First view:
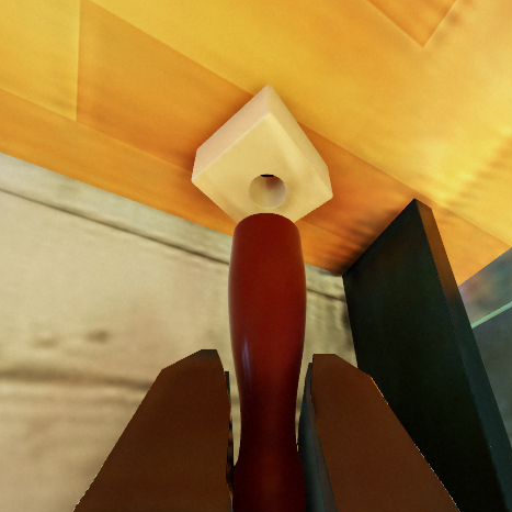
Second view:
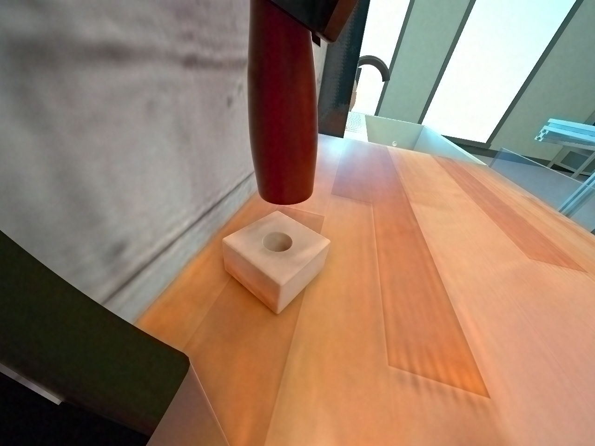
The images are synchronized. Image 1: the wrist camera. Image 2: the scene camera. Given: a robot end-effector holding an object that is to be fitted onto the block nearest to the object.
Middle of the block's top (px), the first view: [264, 190]
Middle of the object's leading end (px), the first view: [267, 236]
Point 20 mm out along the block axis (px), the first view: [265, 237]
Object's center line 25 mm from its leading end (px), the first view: [267, 324]
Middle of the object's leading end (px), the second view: [286, 191]
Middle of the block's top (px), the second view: [279, 239]
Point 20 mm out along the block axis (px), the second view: [284, 192]
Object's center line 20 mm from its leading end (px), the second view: [283, 123]
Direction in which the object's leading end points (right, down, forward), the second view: [0.00, 0.80, 0.60]
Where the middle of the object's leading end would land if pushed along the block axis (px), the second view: [280, 240]
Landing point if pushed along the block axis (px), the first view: [266, 188]

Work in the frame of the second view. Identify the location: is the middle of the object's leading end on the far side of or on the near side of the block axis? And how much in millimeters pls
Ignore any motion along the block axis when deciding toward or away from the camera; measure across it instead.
0.4 mm to the near side

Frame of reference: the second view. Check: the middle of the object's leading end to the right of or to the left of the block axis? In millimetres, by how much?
0.6 mm right

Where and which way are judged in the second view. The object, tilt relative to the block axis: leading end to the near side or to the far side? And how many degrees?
1.2 degrees to the far side

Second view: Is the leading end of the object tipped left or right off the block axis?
Right

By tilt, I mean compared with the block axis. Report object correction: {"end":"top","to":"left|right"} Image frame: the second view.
{"end":"top","to":"right"}

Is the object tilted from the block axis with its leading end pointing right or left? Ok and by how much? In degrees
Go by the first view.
0.4 degrees right
